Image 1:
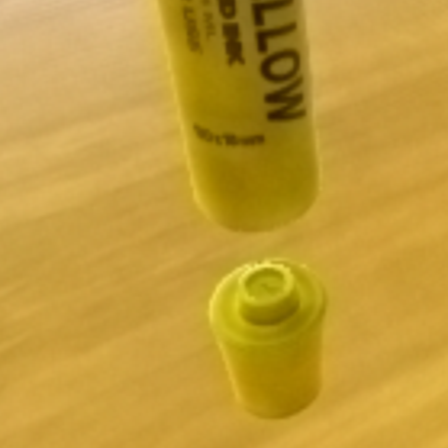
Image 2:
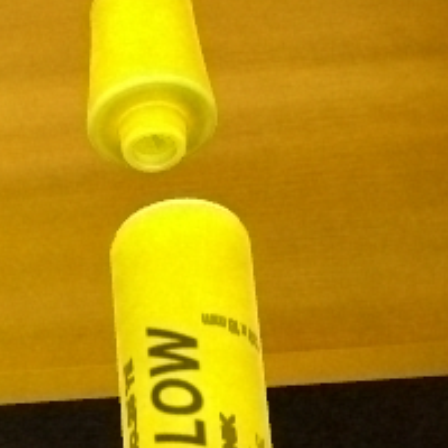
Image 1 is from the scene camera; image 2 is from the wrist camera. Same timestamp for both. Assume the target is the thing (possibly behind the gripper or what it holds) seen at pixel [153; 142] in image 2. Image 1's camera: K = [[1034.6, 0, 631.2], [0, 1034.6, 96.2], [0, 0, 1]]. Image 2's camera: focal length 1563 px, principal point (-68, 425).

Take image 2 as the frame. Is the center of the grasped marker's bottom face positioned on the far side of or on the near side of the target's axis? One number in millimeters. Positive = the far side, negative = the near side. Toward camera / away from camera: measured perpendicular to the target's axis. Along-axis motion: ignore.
-2.6
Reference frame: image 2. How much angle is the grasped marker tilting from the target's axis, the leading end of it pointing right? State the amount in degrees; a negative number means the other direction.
1
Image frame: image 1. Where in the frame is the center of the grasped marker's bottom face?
(259, 189)
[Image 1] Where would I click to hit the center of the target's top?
(267, 290)
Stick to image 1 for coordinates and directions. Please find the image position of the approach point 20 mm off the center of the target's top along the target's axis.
(256, 211)
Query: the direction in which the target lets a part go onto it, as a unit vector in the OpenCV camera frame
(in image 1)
[-0.16, 0.72, 0.67]
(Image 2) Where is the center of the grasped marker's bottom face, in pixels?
(178, 241)
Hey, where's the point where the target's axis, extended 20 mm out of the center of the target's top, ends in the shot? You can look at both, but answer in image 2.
(164, 249)
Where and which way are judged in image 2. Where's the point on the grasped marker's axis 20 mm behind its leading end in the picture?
(189, 362)
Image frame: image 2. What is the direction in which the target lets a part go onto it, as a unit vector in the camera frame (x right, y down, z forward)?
[0.01, -0.82, 0.57]
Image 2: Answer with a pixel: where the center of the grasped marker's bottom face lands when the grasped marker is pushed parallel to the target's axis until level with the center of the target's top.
(167, 127)
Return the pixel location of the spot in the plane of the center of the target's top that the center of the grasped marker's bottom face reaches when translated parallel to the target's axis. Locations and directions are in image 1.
(270, 274)
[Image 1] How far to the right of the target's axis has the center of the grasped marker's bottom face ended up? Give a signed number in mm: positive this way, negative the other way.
0.9
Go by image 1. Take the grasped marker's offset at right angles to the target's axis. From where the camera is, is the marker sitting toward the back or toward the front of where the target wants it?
back
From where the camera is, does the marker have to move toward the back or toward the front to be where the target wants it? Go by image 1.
front
